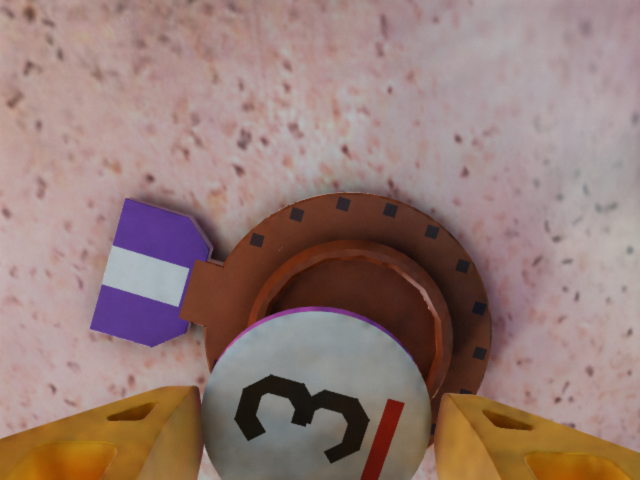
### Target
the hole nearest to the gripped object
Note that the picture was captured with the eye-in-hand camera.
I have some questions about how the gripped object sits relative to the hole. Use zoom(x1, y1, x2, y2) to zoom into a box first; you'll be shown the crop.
zoom(120, 90, 510, 480)
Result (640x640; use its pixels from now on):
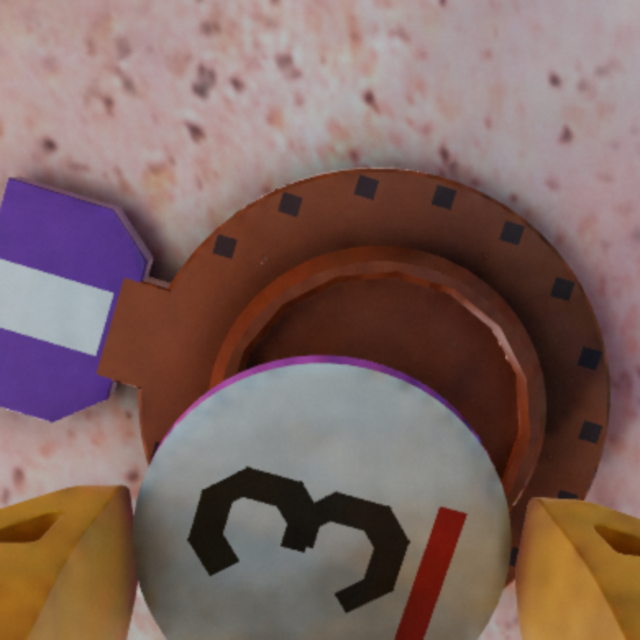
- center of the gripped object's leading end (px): (321, 530)
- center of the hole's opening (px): (379, 421)
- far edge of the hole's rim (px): (395, 562)
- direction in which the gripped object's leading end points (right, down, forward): [0.01, -0.18, 0.98]
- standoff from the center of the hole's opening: 30.6 mm
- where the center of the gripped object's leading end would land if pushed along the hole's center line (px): (320, 437)
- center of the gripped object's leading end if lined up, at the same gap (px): (399, 509)
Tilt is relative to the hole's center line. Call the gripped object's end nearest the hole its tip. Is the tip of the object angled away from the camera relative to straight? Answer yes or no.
no
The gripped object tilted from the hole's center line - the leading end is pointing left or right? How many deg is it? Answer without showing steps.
2° right
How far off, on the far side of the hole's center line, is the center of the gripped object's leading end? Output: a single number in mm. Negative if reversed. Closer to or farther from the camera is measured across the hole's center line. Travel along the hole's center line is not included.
1.3
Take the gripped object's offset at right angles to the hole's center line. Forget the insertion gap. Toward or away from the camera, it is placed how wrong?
Too far away from the camera
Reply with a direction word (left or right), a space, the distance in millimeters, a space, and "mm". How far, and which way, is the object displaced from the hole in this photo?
left 8.7 mm
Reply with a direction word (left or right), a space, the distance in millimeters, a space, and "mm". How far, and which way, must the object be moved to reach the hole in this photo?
right 8.7 mm
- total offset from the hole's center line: 8.8 mm
